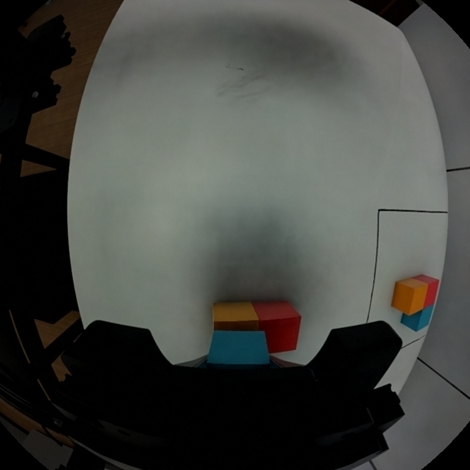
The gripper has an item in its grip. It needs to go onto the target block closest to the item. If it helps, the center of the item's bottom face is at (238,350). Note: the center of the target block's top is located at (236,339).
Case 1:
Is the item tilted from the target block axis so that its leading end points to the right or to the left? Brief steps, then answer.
Leading end at (238,350)
20 mm back along its center line: (238,365)
If it were straight, that would be at (242,365)
The difference has a component of 3.8 px to the left
At about 1.35 px/mm, that's 3.8 / 1.35 = 2.8 mm
Its back end leans asin(2.8 / 20) = 8° that way, so its leading end points to the right
Answer: right
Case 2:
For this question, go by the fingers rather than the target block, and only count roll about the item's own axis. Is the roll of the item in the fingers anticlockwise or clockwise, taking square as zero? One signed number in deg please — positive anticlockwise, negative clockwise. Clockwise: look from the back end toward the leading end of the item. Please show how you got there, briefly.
Across its leading end, its midline runs from (214,349) to (262,350)
Square in the fingers, that would run from (214,349) to (262,349)
So it's rolled about 0°
Answer: 0
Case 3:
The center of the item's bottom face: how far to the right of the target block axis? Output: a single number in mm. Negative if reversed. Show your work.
Leading end at (238,350), target block at (236,339)
Gap along the axis ≈ 16.6 mm
Pushed straight on, it lands at (236,339)
Its miss has a component of 0.1 px to the right
Scale that way ≈ 1.12 px/mm
Offset = 0.1 / 1.12 = 0.1 mm
Answer: 0.1
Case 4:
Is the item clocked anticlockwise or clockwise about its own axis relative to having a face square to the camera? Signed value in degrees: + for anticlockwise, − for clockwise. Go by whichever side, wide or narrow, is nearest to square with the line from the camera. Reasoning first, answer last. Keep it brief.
Across its leading end, its midline runs from (214,349) to (262,350)
Square to the camera, that would run from (214,349) to (262,350)
So it's rolled about 0°
Answer: 0
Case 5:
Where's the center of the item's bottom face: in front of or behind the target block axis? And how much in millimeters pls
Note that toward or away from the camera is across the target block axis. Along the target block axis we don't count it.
in front, 0.2 mm
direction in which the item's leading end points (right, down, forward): [0.03, -0.12, 0.99]
